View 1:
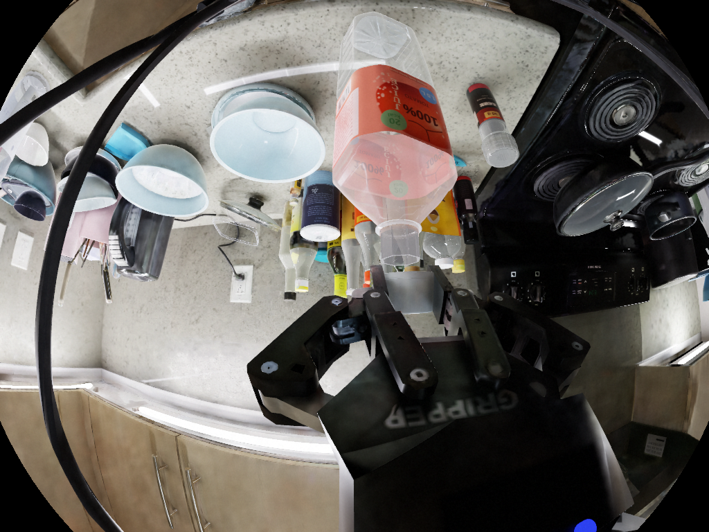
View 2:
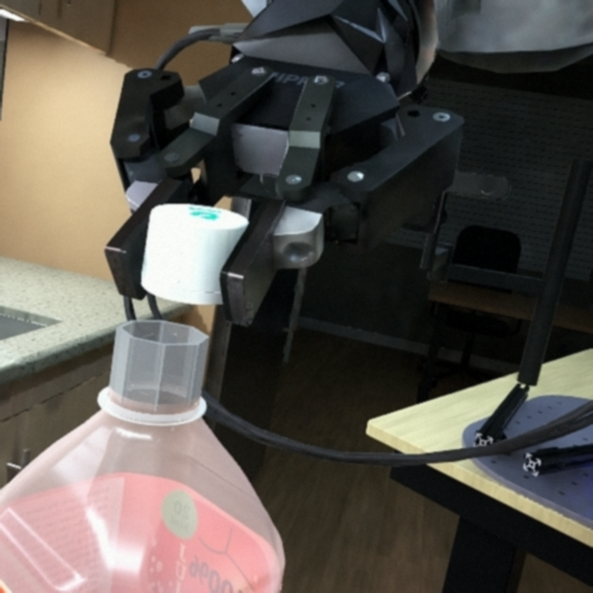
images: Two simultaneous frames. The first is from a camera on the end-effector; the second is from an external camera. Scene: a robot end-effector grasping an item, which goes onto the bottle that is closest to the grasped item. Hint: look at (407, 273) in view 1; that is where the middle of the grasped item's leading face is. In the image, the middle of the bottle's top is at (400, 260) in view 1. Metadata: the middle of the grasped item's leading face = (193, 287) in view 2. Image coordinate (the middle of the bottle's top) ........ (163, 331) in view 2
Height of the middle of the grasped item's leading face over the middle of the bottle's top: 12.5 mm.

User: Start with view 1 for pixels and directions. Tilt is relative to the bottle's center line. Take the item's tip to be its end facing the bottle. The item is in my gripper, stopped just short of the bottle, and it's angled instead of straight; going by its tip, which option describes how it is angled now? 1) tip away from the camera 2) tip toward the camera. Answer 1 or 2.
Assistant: 2

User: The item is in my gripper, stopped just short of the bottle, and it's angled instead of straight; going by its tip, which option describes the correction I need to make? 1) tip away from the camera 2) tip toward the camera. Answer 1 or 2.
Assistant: 1

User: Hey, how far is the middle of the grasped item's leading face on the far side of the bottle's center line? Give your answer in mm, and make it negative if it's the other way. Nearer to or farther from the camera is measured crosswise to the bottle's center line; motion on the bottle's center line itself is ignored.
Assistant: -13

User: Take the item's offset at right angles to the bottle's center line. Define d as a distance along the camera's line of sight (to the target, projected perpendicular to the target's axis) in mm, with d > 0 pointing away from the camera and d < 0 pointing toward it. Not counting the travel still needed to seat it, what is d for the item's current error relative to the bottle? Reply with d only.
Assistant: -13
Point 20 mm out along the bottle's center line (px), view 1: (401, 290)
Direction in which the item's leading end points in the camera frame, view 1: [-0.02, -0.99, 0.13]
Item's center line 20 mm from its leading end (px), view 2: (200, 225)
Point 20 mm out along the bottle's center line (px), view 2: (172, 266)
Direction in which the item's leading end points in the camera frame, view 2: [-0.15, 0.94, 0.31]
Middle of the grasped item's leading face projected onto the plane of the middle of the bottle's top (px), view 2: (188, 325)
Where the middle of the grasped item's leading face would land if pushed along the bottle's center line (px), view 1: (406, 254)

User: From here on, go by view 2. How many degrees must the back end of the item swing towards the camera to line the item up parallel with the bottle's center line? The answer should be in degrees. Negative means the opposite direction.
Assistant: -7

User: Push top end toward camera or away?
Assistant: away
